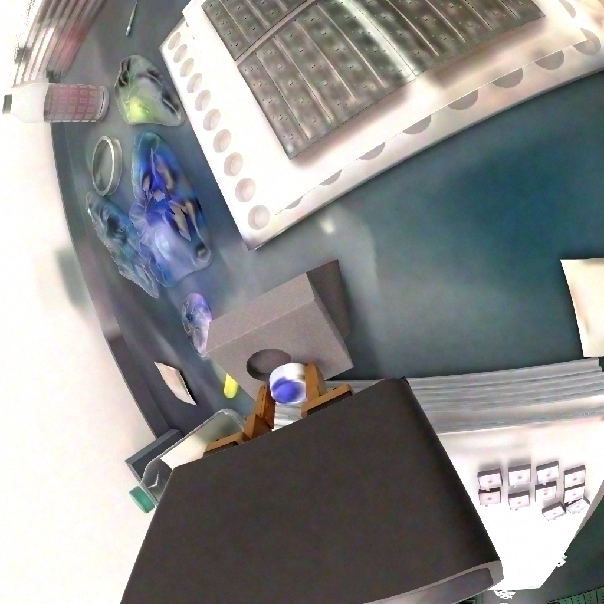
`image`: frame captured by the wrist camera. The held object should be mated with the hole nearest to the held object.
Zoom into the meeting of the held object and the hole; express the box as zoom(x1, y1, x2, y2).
zoom(190, 290, 350, 450)
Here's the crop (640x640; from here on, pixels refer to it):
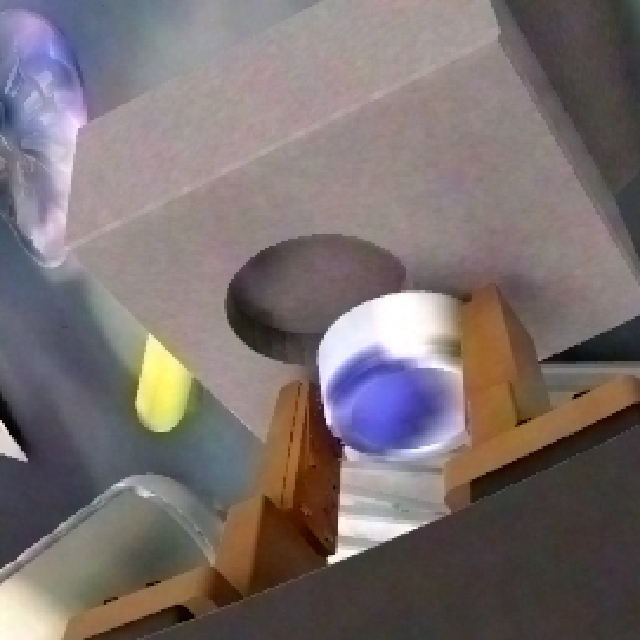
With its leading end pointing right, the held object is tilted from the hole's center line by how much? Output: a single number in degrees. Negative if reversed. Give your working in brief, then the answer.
Leading end at [404, 352]
10 mm back along its center line: [412, 394]
If it were straight, that would be at [412, 394]
The difference has a component of 0.3 px right
At about 5.79 px/mm, that's 0.3 / 5.79 = 0.1 mm
Its rear end leans asin(0.1 / 10) = 1° that way, so its leading end points left
Answer: -1
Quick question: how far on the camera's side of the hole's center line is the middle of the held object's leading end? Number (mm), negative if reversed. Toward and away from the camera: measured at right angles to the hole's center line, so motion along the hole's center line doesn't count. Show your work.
Leading end at [404, 352], hole at [320, 303]
Gap along the axis ≈ 2.7 mm
Pushed straight in, it lands at [402, 340]
Its miss has a component of 48.8 px farther from the camera
Scale that way ≈ 3.81 px/mm
Offset = 48.8 / 3.81 = 12.8 mm
Answer: -12.8
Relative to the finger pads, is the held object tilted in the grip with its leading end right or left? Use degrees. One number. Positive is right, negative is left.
0
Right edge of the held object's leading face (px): [490, 338]
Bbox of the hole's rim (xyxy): [225, 234, 413, 365]
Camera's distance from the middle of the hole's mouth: 21.3 cm
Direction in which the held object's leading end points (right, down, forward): [-0.17, -0.56, 0.81]
